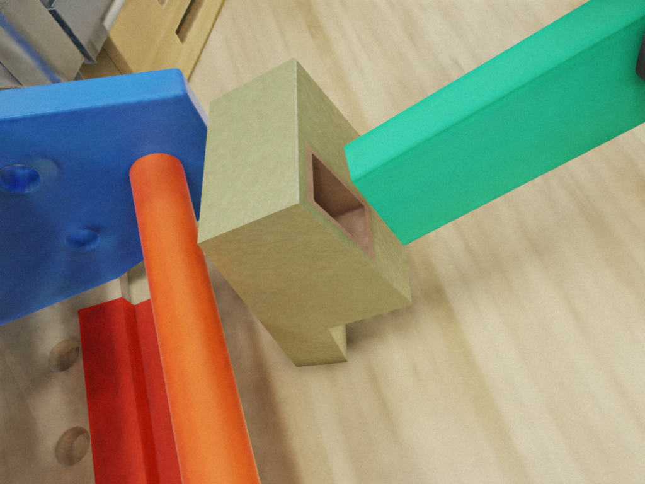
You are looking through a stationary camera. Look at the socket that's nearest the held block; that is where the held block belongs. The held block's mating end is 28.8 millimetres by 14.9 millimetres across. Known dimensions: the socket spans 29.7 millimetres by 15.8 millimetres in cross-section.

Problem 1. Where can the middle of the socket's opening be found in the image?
(341, 203)

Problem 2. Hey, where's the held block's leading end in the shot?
(373, 197)

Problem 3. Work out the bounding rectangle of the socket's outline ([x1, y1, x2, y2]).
[312, 152, 368, 251]

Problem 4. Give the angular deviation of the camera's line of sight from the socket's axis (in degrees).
68°

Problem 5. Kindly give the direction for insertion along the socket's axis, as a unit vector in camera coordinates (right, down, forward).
[-0.85, 0.31, 0.43]

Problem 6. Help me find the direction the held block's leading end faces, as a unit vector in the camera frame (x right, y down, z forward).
[-0.84, 0.45, 0.31]

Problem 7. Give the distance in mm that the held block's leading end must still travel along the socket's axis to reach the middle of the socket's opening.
10 mm

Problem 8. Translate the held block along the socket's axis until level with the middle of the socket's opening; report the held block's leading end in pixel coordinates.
(341, 210)

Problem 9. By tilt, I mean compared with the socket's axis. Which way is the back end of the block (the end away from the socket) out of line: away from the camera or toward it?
Away from the camera

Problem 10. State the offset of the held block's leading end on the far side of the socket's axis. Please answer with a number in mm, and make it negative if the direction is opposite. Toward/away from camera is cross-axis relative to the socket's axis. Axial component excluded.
-2

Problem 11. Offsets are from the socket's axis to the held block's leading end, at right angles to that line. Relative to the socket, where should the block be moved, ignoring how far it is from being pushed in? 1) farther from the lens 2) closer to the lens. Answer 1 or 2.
1

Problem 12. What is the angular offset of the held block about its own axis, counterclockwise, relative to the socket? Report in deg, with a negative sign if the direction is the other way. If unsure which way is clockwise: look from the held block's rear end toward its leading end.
-9

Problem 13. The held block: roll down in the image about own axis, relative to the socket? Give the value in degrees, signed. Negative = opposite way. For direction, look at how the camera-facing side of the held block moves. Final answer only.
-9
